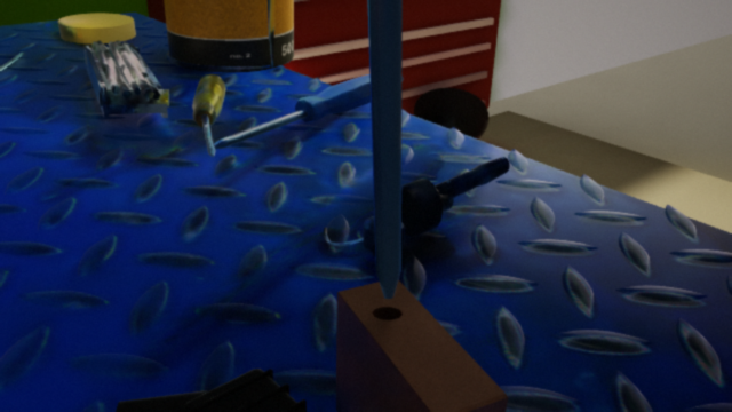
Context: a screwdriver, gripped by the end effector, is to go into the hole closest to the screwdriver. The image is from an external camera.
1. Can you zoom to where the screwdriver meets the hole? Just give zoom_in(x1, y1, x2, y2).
zoom_in(330, 190, 480, 340)
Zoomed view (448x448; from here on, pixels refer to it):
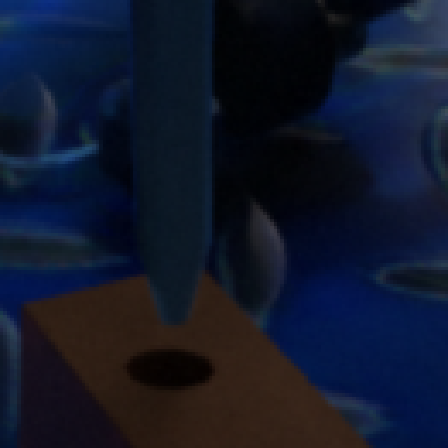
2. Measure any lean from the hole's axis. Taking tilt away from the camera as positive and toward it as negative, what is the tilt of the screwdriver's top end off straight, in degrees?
-11°
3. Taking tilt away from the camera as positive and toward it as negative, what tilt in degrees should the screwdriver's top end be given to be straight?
+11°
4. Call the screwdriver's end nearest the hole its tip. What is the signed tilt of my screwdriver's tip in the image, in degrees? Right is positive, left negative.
4°
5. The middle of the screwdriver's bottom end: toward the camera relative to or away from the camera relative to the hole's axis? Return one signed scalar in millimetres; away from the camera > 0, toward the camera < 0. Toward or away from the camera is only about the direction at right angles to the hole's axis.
0
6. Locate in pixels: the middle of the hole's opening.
(169, 368)
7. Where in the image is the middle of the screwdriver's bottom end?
(175, 318)
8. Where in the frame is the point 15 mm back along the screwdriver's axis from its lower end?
(169, 180)
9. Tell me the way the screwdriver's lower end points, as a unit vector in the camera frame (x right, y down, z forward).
[0.05, 0.79, 0.61]
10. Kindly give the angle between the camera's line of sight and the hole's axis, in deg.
54°
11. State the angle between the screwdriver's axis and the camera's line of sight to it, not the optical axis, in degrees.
45°
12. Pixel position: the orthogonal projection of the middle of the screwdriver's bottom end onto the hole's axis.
(172, 318)
